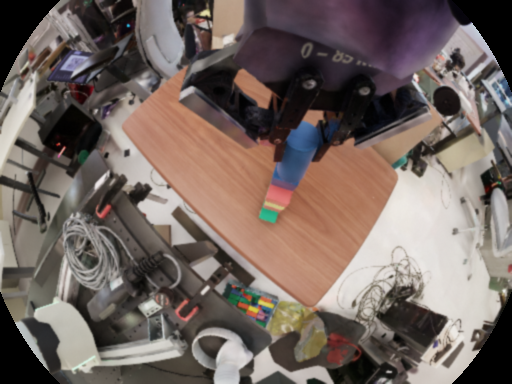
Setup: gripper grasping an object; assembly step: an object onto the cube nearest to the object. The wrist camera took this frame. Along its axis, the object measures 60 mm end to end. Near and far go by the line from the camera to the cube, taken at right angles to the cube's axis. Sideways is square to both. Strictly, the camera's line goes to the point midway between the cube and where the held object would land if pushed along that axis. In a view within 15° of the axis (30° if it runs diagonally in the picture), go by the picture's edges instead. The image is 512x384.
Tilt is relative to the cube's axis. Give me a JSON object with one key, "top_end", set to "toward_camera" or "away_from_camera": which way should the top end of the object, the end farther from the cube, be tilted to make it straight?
{"top_end": "toward_camera"}

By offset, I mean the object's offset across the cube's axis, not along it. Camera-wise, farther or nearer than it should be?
Nearer

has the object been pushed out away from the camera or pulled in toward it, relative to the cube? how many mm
pulled in toward the camera, 3.1 mm

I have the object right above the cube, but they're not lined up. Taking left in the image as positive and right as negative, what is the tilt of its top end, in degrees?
4°

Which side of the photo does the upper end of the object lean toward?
The left.

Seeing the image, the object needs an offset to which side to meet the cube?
The left

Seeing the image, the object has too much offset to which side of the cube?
The right

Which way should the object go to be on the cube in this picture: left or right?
left
